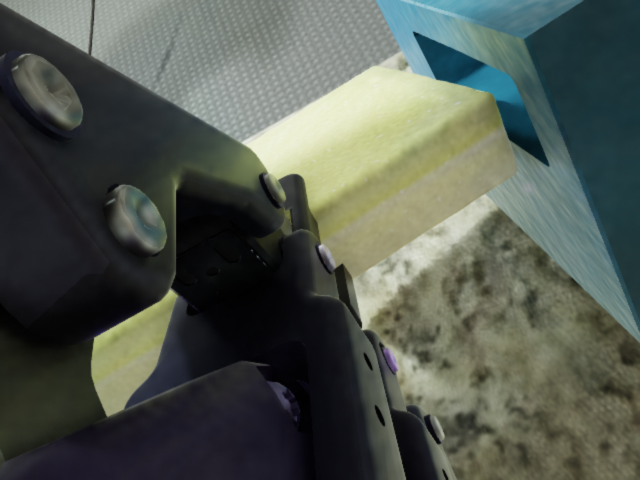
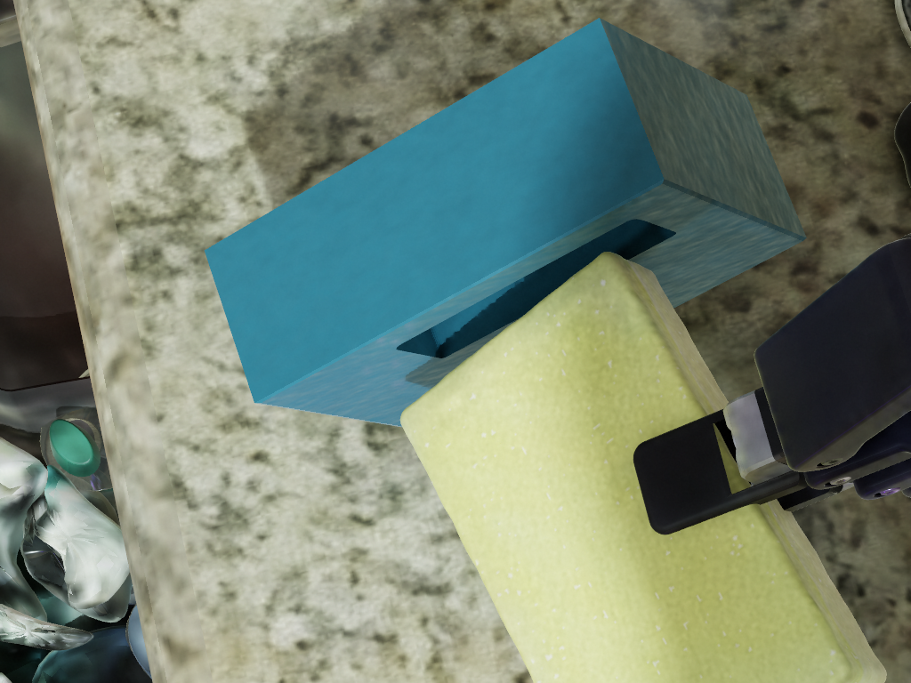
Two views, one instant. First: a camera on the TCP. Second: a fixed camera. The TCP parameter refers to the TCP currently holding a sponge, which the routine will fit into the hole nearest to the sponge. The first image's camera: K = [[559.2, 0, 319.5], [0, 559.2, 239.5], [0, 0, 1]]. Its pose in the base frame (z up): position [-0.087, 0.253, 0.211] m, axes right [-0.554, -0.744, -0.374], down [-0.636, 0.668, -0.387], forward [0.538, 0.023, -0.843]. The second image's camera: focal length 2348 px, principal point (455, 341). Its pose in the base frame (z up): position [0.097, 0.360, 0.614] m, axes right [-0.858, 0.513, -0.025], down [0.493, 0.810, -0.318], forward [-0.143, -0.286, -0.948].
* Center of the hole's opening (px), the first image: (469, 87)
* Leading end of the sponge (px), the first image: (439, 107)
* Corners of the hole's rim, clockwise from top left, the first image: (411, 29), (512, 75), (551, 168), (443, 94)
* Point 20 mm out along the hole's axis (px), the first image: (403, 128)
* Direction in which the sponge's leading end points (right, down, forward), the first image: [0.84, -0.53, 0.07]
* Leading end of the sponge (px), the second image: (520, 338)
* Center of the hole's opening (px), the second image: (534, 291)
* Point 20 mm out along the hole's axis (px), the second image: (562, 366)
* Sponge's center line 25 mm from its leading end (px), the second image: (566, 422)
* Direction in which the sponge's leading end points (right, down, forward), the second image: [-0.42, -0.79, 0.45]
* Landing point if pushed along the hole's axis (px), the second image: (510, 310)
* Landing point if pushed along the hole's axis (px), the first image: (462, 92)
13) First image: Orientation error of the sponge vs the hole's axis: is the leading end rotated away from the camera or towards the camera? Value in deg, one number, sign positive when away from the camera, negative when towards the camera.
+11
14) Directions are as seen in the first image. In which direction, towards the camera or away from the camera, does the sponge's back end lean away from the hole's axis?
Towards
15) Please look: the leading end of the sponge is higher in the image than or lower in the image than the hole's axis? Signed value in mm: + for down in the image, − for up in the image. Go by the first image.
0
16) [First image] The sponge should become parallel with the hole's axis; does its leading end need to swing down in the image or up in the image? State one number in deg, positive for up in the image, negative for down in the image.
0
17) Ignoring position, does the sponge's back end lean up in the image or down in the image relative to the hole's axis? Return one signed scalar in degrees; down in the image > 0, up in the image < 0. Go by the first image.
0
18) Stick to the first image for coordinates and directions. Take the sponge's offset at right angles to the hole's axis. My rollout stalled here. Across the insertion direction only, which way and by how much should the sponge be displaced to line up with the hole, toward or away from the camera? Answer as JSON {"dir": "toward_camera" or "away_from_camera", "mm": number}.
{"dir": "toward_camera", "mm": 10}
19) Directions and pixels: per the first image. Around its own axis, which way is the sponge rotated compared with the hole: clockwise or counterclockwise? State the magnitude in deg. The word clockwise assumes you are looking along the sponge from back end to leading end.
1° clockwise
